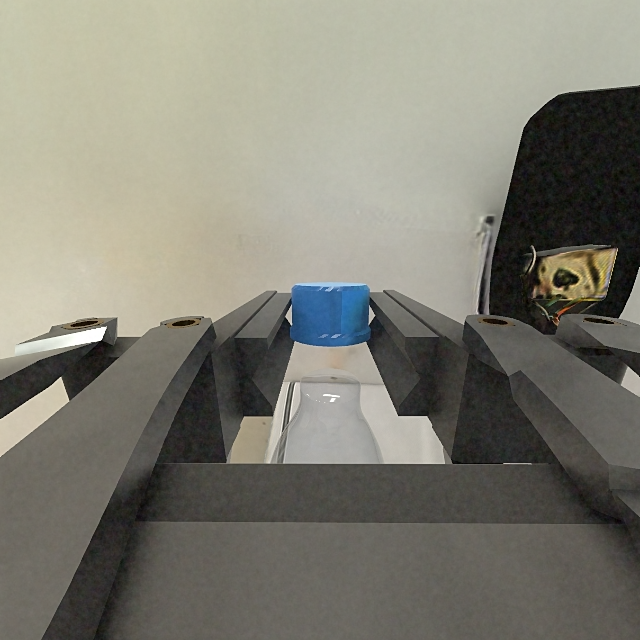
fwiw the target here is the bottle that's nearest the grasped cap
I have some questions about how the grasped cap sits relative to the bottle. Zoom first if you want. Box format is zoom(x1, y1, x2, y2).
zoom(270, 210, 460, 400)
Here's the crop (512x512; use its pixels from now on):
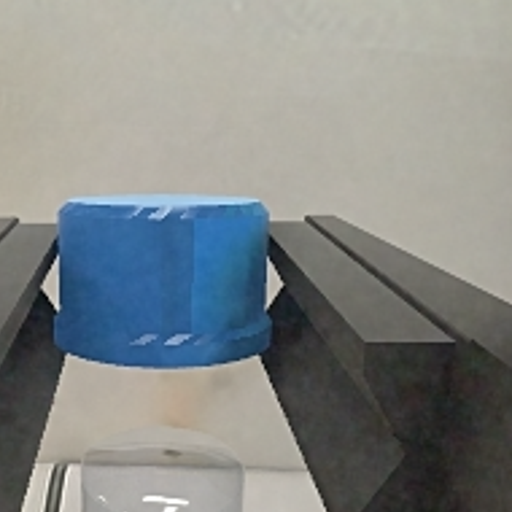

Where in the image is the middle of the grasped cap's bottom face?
[161, 336]

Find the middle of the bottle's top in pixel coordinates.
[162, 466]

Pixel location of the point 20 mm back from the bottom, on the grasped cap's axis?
[162, 205]

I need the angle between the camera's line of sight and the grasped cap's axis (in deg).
75.1°

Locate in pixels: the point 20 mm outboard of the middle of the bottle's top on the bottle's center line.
[164, 350]

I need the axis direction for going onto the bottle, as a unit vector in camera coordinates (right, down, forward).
[-0.01, 0.95, 0.32]

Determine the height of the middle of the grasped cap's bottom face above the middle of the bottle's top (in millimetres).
21 mm

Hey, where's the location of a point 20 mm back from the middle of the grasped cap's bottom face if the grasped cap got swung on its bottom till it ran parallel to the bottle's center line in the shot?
[164, 207]

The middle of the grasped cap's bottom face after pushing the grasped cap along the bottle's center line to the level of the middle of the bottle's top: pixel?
[159, 456]

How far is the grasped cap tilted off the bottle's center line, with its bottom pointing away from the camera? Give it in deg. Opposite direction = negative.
-6.9

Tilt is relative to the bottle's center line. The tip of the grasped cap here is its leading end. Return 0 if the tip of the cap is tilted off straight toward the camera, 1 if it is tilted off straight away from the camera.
0

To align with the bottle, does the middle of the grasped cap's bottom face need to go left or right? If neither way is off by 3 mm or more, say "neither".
neither

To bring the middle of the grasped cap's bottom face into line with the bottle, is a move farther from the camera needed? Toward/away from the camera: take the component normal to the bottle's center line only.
no

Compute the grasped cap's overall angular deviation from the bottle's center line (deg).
6.9°
